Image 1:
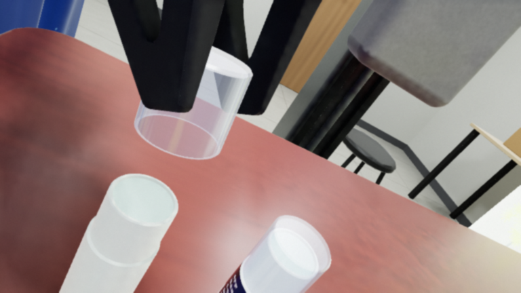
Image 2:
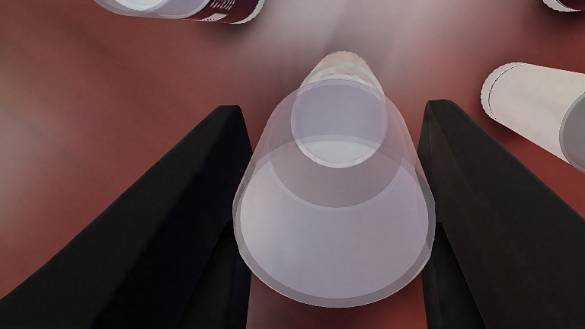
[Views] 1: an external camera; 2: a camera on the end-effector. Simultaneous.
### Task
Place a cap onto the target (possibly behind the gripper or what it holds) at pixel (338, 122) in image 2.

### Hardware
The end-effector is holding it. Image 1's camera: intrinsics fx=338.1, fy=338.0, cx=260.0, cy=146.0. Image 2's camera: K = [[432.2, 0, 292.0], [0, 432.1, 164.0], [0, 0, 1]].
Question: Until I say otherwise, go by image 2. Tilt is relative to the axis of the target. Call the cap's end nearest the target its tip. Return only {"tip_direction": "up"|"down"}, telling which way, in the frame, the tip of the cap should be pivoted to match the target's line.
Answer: {"tip_direction": "down"}
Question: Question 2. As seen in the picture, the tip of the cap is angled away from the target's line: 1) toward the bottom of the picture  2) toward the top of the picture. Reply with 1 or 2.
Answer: 2
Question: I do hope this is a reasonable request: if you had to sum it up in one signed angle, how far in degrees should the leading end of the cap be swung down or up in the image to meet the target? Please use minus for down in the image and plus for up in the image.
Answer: -8.8°
